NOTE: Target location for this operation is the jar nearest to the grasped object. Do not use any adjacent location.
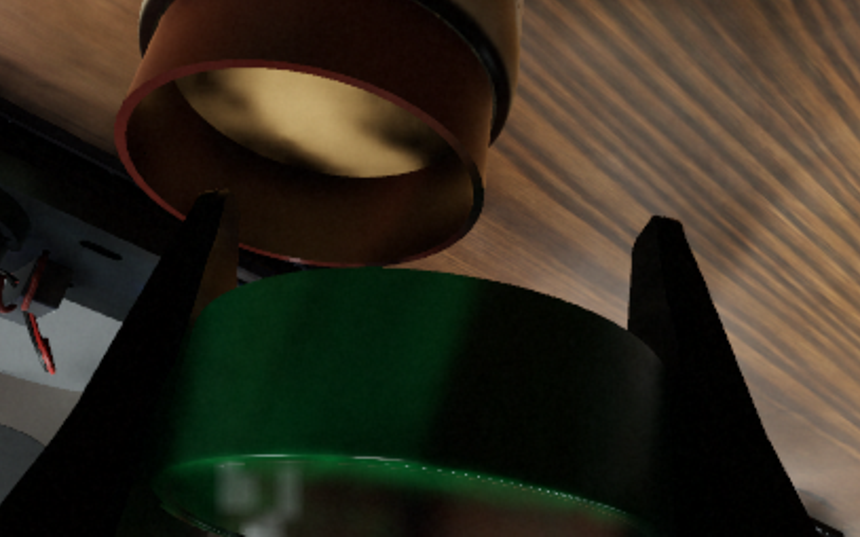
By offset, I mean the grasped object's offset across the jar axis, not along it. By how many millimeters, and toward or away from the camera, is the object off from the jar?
1.6 mm away from the camera.
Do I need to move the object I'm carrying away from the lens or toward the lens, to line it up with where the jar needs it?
I need to move it toward the lens.
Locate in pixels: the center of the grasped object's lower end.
(428,377)
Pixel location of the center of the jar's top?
(301,182)
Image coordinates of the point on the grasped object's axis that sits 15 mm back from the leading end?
(414,489)
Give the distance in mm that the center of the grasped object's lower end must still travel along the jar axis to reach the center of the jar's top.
27.2 mm
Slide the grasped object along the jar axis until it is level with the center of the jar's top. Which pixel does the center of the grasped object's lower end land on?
(449,215)
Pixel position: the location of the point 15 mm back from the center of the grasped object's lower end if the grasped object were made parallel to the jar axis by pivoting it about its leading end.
(414,489)
